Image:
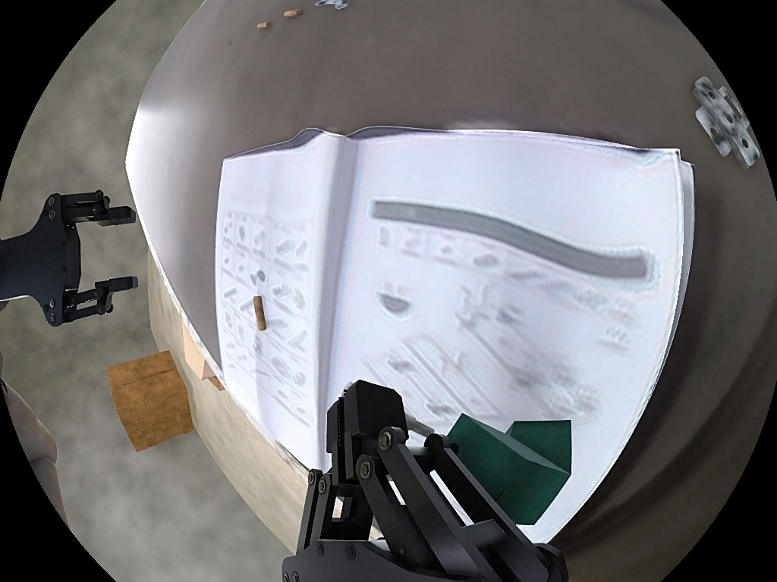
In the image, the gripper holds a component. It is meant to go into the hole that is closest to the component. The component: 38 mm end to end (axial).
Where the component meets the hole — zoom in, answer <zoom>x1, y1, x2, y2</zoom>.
<zoom>390, 400, 490, 500</zoom>
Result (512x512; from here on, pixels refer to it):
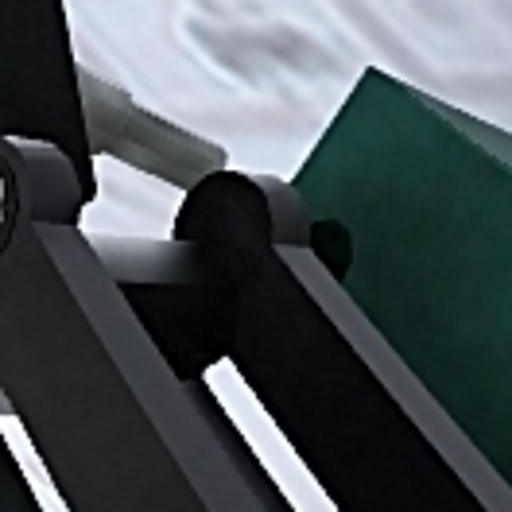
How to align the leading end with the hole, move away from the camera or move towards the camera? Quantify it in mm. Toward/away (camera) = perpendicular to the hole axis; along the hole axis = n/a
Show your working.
Leading end at [208, 170], hole at [315, 264]
Gap along the axis ≈ 8.6 mm
Pushed straight in, it lands at [289, 205]
Its miss has a component of 49.4 px away from the camera
Scale that way ≈ 8.04 px/mm
Offset = 49.4 / 8.04 = 6.1 mm
=> towards, 6.1 mm
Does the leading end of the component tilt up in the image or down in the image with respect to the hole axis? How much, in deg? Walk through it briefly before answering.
Leading end at [208, 170]
10 mm back along its center line: [105, 120]
If it were straight, that would be at [105, 123]
The difference has a component of 2.5 px up in the image
At about 13.49 px/mm, that's 2.5 / 13.49 = 0.2 mm
Its tail end leans asin(0.2 / 10) = 1° that way, so its leading end points down in the image
=> down, 1°
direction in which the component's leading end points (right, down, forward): [0.81, 0.57, 0.18]
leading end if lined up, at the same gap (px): [231, 231]
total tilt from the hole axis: 2°
